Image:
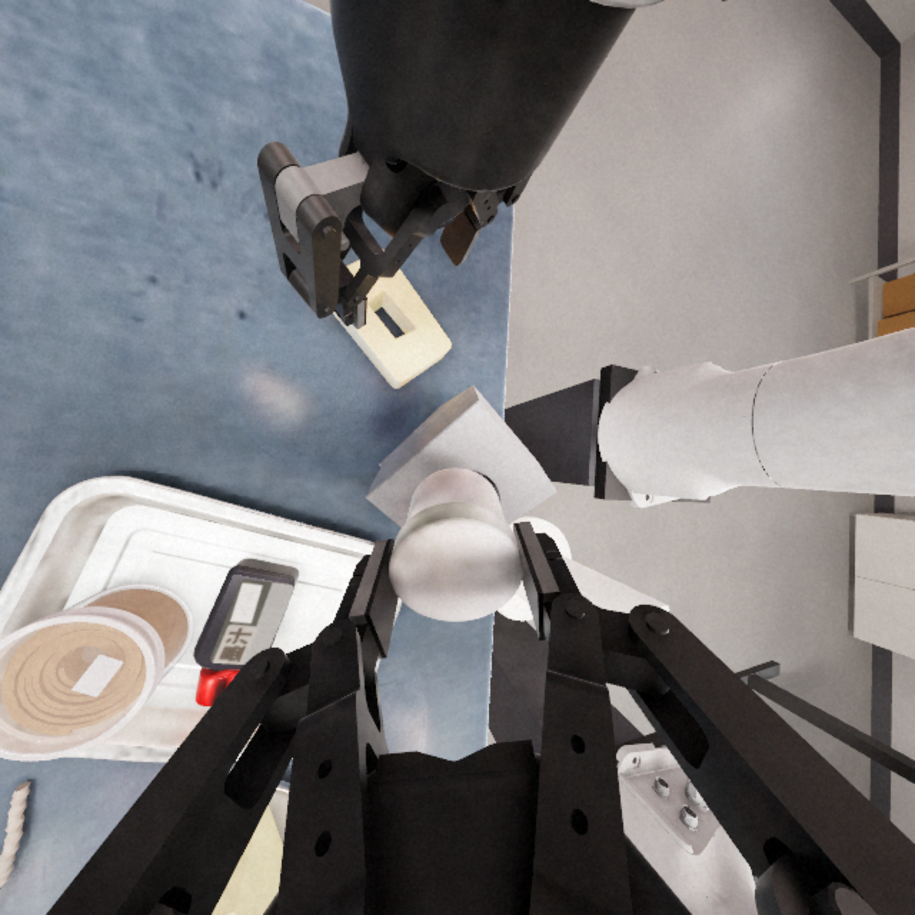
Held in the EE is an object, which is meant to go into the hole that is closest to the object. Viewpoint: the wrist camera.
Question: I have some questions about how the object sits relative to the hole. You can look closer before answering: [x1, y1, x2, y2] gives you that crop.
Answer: [270, 350, 580, 660]
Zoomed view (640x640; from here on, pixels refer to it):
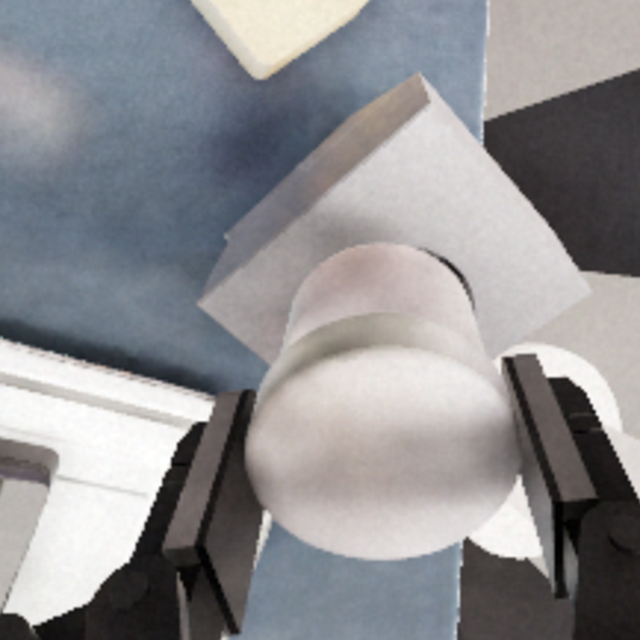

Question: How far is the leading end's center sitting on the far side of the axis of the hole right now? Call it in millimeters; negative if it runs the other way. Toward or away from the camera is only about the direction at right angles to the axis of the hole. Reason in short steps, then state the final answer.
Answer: Leading end at (381, 320), hole at (396, 315)
Gap along the axis ≈ 34.0 mm
Pushed straight in, it lands at (380, 260)
Its miss has a component of 56.2 px closer to the camera
Scale that way ≈ 2.66 px/mm
Offset = 56.2 / 2.66 = 21.1 mm
Answer: -21.1

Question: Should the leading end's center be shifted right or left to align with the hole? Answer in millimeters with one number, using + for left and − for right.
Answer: -4.3

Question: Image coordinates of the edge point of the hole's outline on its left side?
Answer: (316, 318)

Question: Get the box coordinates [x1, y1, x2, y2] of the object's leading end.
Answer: [293, 241, 469, 390]

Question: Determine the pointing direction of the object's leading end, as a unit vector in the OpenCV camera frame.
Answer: [-0.02, -0.40, 0.91]

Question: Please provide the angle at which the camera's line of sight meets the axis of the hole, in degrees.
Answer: 33 degrees

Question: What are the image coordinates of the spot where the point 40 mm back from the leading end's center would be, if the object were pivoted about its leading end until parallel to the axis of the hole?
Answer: (382, 431)
